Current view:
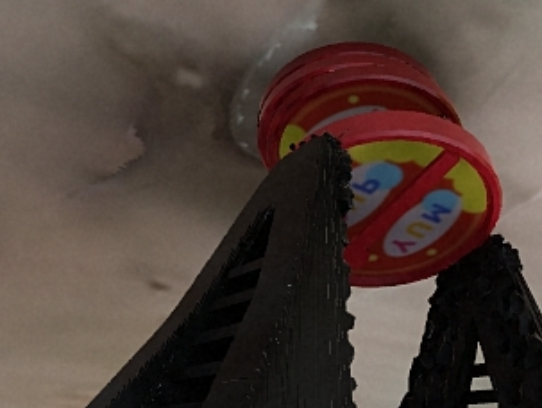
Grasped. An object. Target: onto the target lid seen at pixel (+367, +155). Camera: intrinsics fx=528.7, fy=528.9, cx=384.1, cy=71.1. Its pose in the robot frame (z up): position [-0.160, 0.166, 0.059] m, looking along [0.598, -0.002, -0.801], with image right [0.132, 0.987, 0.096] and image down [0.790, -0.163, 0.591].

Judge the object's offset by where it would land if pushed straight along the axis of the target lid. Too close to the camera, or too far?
Too close.
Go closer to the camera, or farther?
Farther.
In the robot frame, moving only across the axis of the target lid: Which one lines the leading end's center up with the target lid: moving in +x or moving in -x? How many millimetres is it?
4 mm +x
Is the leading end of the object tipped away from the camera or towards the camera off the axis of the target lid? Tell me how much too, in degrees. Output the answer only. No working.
1° away
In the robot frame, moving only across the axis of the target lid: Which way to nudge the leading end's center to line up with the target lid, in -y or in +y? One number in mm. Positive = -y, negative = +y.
3
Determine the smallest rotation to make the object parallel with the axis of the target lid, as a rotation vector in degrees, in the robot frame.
[0, 1, 0]
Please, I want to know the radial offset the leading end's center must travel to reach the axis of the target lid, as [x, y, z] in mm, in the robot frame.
[3.7, -3.2, 0.0]
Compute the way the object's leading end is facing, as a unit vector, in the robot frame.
[0.02, 0.00, -1.00]
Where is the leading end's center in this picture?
(384, 197)
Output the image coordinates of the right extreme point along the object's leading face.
(495, 184)
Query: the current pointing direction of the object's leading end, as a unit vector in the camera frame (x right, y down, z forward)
[-0.10, -0.58, 0.81]
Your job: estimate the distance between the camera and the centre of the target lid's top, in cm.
13.5 cm
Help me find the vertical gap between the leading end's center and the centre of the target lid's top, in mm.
17
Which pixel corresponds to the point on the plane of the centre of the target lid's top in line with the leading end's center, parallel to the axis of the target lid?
(377, 143)
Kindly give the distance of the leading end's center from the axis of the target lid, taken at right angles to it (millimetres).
5
